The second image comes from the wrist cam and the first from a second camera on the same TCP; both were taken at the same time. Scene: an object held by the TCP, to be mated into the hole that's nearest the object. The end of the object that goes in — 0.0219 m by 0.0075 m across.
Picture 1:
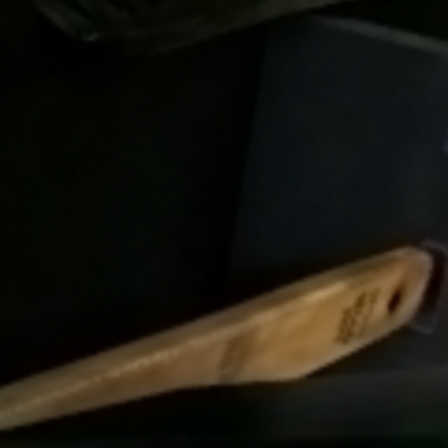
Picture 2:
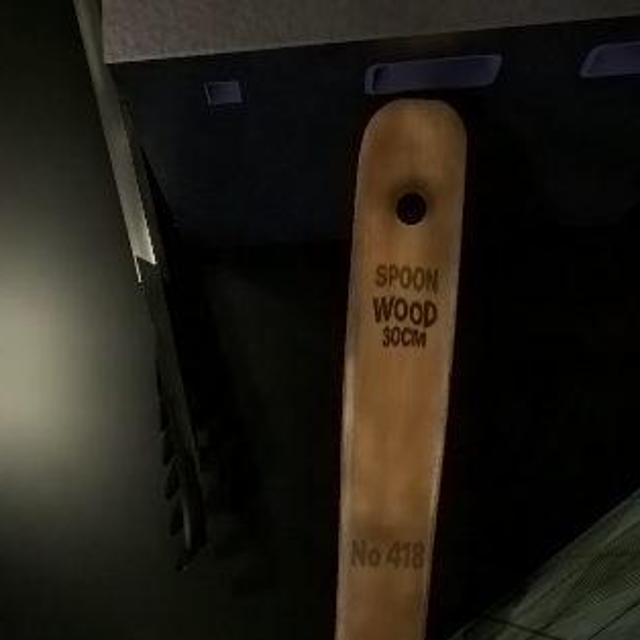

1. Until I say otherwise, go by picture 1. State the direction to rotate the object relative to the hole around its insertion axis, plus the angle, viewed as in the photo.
counterclockwise, 6°
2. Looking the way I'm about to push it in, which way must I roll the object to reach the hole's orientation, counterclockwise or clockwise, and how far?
Counterclockwise, 6°.
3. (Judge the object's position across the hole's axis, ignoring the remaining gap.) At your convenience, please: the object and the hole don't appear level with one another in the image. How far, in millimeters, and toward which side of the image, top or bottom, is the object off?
Toward the top, 2.6 mm
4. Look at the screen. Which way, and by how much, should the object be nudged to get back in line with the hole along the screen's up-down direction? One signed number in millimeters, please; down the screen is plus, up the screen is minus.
+2.6 mm
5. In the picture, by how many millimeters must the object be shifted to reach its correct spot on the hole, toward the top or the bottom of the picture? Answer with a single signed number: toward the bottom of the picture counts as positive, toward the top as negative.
+2.6 mm
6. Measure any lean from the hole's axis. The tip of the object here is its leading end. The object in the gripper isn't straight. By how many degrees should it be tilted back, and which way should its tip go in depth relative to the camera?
11°, tip toward the camera
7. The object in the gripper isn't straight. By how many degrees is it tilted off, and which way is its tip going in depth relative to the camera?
11°, tip away from the camera
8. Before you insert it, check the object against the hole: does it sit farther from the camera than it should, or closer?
Closer
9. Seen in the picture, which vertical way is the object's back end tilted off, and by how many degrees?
Down, 5°
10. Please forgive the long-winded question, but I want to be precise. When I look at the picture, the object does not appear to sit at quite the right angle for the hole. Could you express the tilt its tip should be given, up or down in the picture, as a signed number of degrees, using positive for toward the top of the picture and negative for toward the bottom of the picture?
-5°
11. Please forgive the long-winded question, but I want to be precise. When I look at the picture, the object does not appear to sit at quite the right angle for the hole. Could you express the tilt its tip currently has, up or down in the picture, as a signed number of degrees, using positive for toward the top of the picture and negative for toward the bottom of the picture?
+5°
